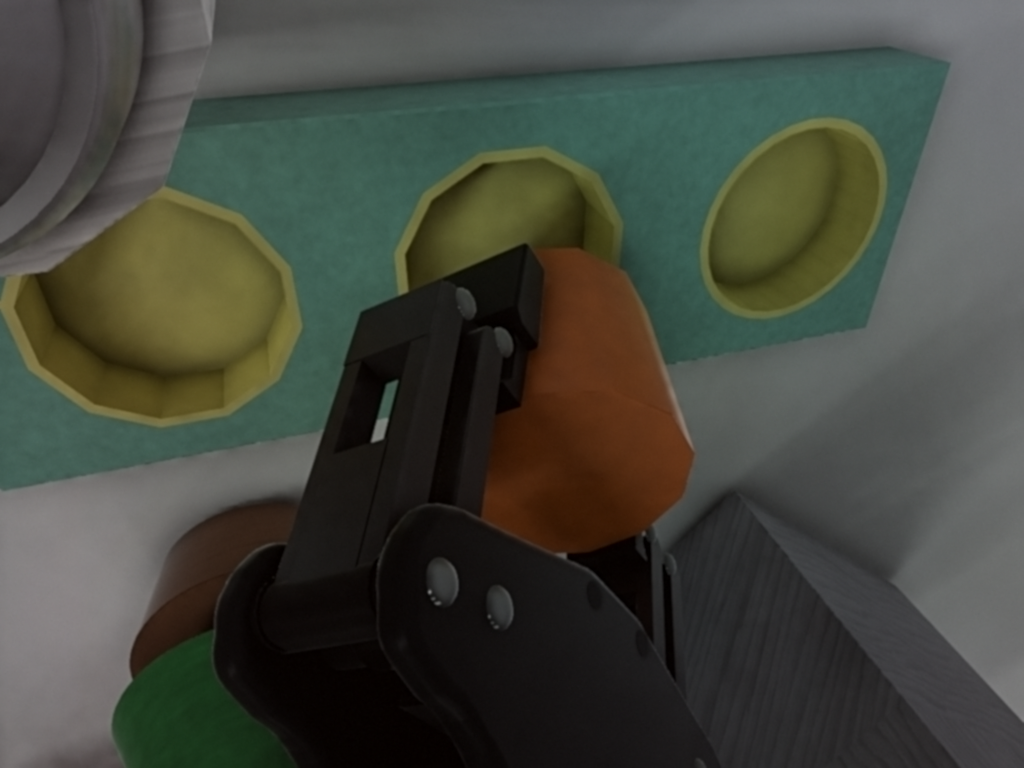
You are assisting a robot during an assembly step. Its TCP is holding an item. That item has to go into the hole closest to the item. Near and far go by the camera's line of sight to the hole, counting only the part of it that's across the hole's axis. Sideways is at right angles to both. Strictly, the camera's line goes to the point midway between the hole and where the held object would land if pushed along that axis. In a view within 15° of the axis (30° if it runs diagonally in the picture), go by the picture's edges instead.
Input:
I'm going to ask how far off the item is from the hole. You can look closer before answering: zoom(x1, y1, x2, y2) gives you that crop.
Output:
zoom(190, 110, 780, 700)
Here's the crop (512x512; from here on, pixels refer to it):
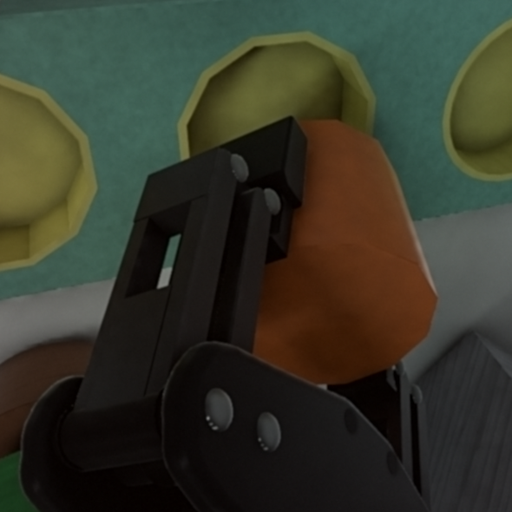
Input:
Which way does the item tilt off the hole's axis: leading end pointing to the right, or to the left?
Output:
Right
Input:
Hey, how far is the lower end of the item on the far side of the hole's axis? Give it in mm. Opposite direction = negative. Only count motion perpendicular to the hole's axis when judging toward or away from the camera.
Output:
+10.5
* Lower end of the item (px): (306, 194)
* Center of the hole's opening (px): (280, 136)
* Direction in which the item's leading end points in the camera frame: [-0.07, -0.68, 0.73]
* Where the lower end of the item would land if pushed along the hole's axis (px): (291, 171)
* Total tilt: 16°
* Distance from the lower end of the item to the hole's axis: 10.9 mm
